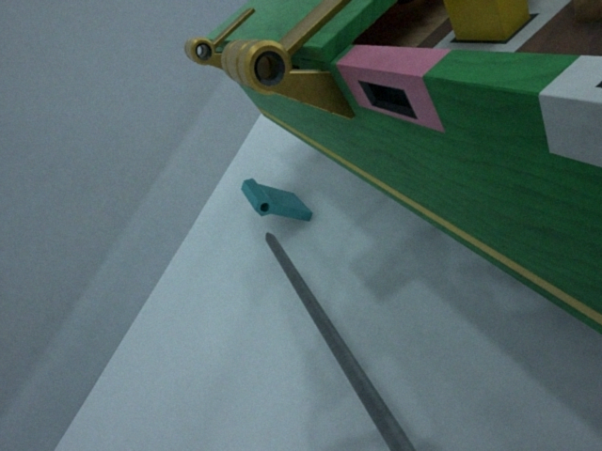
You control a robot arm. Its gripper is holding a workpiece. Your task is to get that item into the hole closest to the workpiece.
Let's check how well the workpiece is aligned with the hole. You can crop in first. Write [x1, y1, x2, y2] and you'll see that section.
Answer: [210, 170, 310, 270]
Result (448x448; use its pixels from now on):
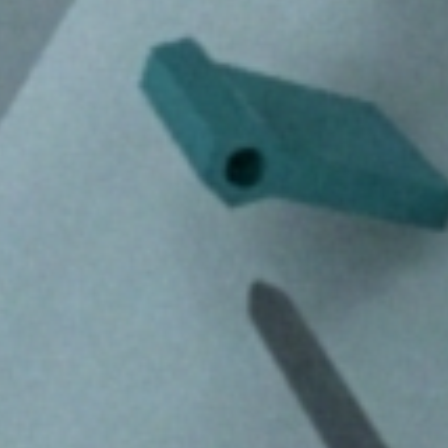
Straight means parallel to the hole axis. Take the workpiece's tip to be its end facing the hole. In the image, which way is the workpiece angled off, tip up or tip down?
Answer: Tip down
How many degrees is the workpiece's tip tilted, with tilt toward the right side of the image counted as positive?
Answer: 2°
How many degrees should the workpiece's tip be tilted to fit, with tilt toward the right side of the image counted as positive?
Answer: -2°
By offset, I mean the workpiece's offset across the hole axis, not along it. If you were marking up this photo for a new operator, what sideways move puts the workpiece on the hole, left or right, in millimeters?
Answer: Right, 9 mm
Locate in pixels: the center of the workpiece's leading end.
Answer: (256, 287)
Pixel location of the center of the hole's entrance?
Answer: (245, 168)
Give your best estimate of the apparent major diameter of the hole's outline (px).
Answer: 45
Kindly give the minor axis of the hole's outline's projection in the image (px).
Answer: 39
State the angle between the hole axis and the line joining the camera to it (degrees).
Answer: 30
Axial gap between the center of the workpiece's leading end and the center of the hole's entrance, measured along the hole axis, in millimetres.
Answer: 34 mm
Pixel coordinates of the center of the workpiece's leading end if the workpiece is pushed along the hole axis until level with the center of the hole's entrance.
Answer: (190, 184)
